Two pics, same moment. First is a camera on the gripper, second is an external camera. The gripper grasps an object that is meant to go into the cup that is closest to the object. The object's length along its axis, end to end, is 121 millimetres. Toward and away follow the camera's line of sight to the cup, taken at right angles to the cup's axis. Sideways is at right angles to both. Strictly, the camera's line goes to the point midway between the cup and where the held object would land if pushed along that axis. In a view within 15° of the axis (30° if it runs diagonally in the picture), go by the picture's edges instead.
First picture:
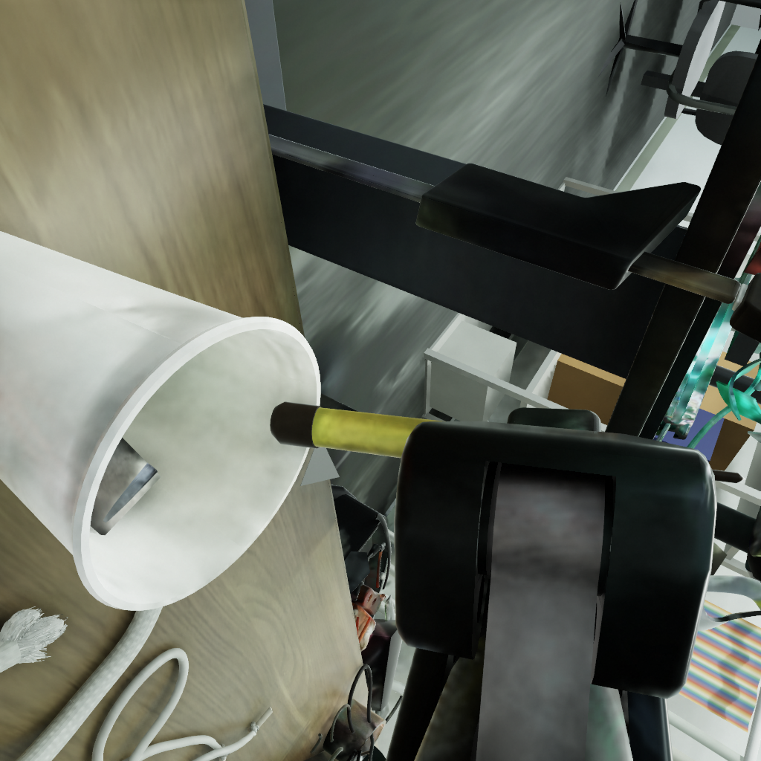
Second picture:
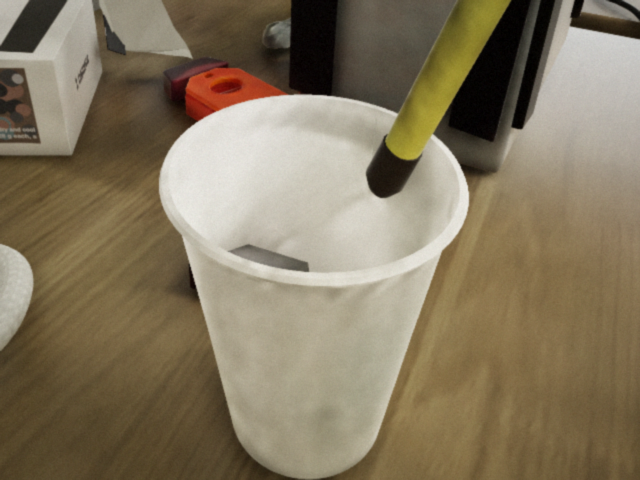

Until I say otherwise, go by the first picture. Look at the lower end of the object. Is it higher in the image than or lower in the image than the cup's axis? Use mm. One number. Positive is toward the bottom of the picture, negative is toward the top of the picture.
-18.2
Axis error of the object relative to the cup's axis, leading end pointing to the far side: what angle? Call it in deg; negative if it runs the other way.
-3
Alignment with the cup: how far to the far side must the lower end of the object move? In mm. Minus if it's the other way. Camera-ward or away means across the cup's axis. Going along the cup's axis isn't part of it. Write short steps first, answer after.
The first picture: leading end at (275,422), cup at (222,468)
The second picture: leading end at (380,187), cup at (312,171)
Let g be the gap along the axis, d the offset away from the first picture's camera, and s the offset downward in the first picture
s ≈ -18.2 mm
In the first picture it looks 5.6 mm out along the axis: 0.86 g + 0.51 d + 0.03 s = 5.6
In the second picture it looks -3.1 mm out along the axis: 0.84 g - 0.54 d - 0.02 s = -3.1
Solving: g = 1.7 mm, d = 9.1 mm
Answer: -9.1
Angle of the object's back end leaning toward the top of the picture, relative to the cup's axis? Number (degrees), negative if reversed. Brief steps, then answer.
Leading end at (275,422)
50 mm back along its center line: (446,448)
If it were straight, that would be at (425,503)
The difference has a component of 59.0 px toward the top of the picture
At about 3.78 px/mm, that's 59.0 / 3.78 = 15.6 mm
Its back end leans asin(15.6 / 50) = 18° that way, so its leading end points toward the bottom of the picture
Answer: +18
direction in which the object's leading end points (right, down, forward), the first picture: [-0.96, -0.12, 0.25]
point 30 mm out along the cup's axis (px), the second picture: (318,71)
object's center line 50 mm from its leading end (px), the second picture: (472,19)
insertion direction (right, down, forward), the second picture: [-0.05, 0.79, 0.62]
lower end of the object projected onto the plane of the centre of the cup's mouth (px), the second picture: (380,192)
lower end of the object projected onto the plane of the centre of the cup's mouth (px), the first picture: (271,420)
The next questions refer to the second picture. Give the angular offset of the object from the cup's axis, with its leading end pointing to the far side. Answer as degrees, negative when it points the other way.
+1
